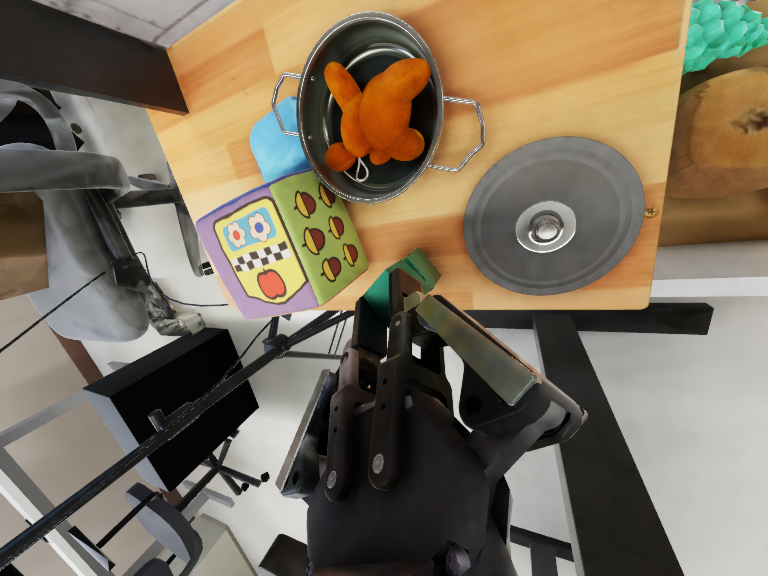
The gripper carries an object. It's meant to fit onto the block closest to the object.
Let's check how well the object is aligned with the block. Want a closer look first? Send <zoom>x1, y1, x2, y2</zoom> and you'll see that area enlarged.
<zoom>360, 240, 470, 350</zoom>
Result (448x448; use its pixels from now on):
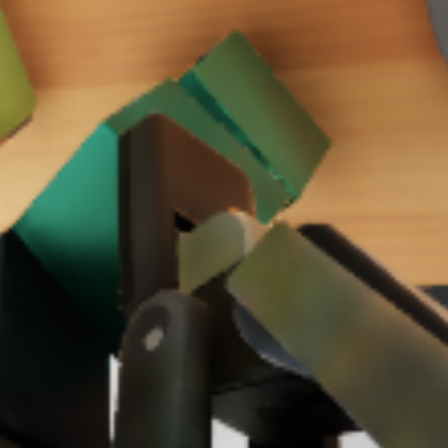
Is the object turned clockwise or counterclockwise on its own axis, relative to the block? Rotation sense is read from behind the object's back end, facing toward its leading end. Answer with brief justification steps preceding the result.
Across its leading end, its midline runs from (119, 132) to (238, 248)
Matched to the block, that would run from (127, 125) to (230, 254)
So it's rolled about 8° counterclockwise
=> Counterclockwise
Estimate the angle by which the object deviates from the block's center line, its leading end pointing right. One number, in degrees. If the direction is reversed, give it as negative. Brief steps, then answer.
Leading end at (178, 190)
20 mm back along its center line: (135, 229)
If it were straight, that would be at (138, 236)
The difference has a component of 3.0 px left
At about 5.94 px/mm, that's 3.0 / 5.94 = 0.5 mm
Its back end leans asin(0.5 / 20) = 1° that way, so its leading end points right
=> 1
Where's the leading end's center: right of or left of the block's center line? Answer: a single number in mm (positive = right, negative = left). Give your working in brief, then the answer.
Leading end at (178, 190), block at (184, 180)
Gap along the axis ≈ 3.2 mm
Pushed straight on, it lands at (184, 183)
Its miss has a component of 0.4 px left
Scale that way ≈ 5.42 px/mm
Offset = 0.4 / 5.42 = 0.1 mm
=> -0.1
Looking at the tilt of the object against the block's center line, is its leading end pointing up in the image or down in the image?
Down
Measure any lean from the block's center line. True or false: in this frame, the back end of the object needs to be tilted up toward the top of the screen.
False
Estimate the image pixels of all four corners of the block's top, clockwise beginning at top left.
(77, 162), (189, 68), (300, 200), (180, 284)
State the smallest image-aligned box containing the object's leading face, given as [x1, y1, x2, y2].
[72, 74, 294, 298]
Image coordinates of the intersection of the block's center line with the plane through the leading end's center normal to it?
(179, 187)
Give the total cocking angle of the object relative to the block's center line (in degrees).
4
